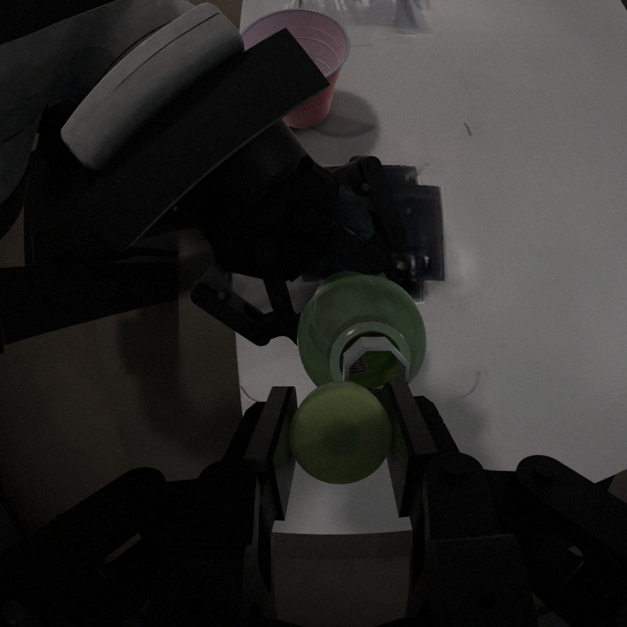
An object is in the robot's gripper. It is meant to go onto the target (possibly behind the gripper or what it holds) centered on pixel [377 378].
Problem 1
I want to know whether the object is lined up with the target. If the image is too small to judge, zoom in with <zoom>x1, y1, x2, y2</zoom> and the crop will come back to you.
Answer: <zoom>210, 270, 420, 480</zoom>
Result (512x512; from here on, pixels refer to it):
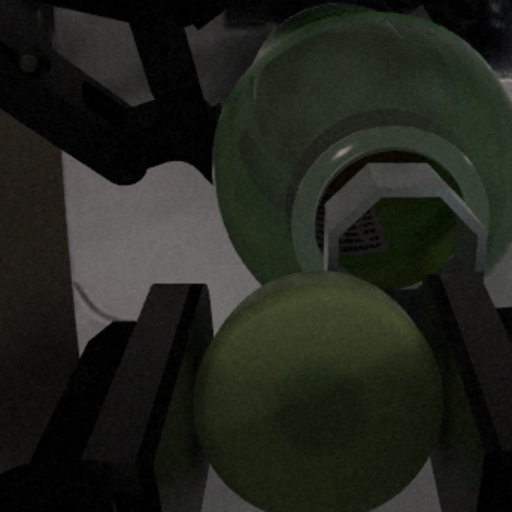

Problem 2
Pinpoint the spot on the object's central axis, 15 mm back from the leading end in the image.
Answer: [318, 404]

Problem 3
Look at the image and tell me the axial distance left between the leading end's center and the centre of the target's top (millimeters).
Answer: 8.1 mm

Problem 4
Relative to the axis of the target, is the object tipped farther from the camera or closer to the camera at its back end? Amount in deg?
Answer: closer, 17°

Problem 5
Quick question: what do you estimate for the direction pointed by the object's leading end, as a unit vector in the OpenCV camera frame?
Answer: [0.08, 0.15, 0.99]

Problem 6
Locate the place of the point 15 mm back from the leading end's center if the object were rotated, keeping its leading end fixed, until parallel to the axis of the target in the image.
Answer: [320, 438]

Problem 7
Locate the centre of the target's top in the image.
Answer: [407, 264]

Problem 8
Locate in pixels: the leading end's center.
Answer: [317, 377]

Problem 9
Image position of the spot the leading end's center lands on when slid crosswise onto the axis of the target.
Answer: [415, 286]

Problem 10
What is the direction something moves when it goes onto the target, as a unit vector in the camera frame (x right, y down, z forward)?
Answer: [0.06, -0.15, 0.99]

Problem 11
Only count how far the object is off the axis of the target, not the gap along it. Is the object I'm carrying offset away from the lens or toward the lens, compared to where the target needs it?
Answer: It's offset away from the lens.

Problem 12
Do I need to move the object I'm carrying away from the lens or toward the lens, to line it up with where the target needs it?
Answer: I need to move it toward the lens.

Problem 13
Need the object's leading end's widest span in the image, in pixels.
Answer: 217 px

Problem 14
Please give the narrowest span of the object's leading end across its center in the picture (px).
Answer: 206 px

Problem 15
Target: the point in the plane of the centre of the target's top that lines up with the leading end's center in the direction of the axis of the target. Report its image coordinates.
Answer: [316, 350]

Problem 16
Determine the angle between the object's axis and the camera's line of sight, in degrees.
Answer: 12°
